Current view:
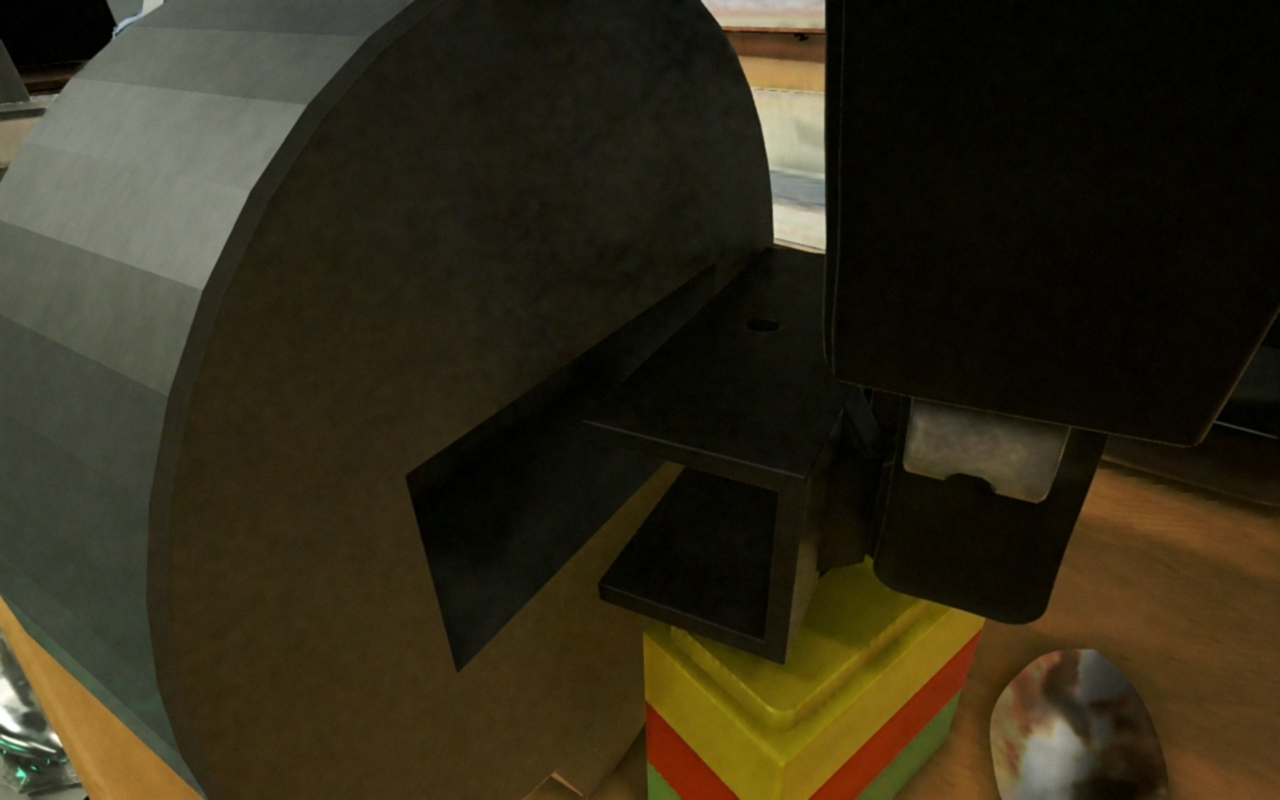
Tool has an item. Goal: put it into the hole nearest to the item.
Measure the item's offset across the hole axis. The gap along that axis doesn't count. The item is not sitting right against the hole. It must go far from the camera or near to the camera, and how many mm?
Near to the camera, by 19.3 mm.
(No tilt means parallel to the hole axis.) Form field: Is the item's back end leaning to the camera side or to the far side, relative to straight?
The back end leans 5° to the far side.
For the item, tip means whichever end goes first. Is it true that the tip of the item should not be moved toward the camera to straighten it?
Yes
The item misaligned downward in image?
No
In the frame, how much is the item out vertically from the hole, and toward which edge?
11.6 mm, toward the top edge
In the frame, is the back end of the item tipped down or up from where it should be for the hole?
up
